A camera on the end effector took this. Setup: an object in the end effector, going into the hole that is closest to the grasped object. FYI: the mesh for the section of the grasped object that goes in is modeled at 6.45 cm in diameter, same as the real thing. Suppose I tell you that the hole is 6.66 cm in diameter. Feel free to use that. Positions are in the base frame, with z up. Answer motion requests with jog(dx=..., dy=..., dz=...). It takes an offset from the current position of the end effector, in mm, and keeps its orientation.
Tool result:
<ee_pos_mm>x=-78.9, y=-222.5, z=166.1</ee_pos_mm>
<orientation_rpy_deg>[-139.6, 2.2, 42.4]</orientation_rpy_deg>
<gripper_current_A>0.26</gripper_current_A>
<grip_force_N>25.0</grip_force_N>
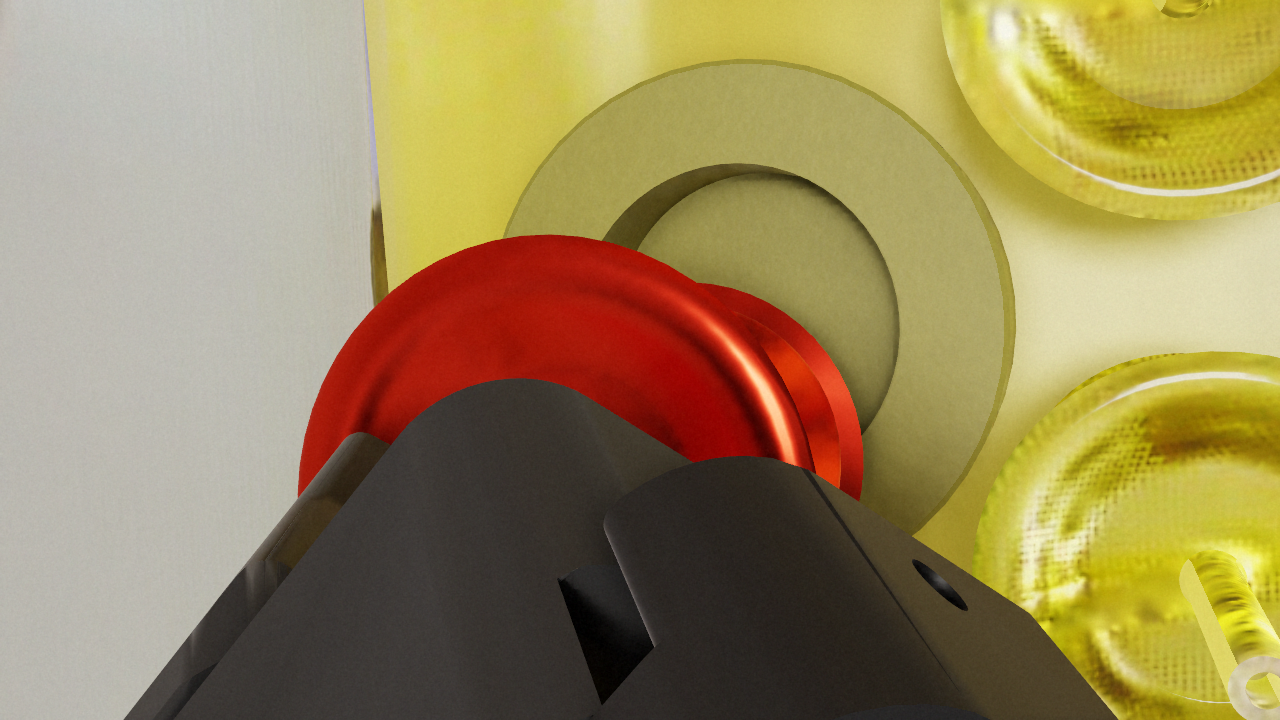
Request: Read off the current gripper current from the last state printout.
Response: 0.26 A
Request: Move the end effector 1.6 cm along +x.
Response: jog(dx=16.0, dy=0.0, dz=0.0)
